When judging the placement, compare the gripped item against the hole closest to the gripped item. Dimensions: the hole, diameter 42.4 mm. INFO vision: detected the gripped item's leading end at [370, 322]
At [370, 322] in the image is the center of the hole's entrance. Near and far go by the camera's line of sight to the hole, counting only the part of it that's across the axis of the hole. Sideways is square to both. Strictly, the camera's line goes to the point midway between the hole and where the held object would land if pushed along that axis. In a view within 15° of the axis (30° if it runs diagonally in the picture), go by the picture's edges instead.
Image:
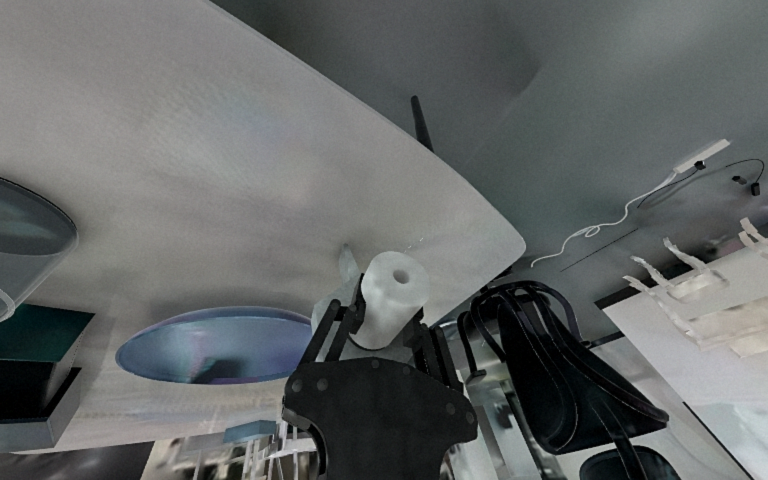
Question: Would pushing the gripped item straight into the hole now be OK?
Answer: Yes. It's lined up and straight, so slide it straight in.
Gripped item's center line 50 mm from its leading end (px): [394, 286]
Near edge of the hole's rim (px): [355, 346]
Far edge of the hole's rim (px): [381, 303]
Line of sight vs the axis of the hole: 30°
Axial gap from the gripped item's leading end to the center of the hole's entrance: 1.1 mm
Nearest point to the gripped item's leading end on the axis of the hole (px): [370, 322]
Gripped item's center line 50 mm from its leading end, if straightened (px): [392, 286]
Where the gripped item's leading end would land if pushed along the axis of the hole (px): [370, 323]
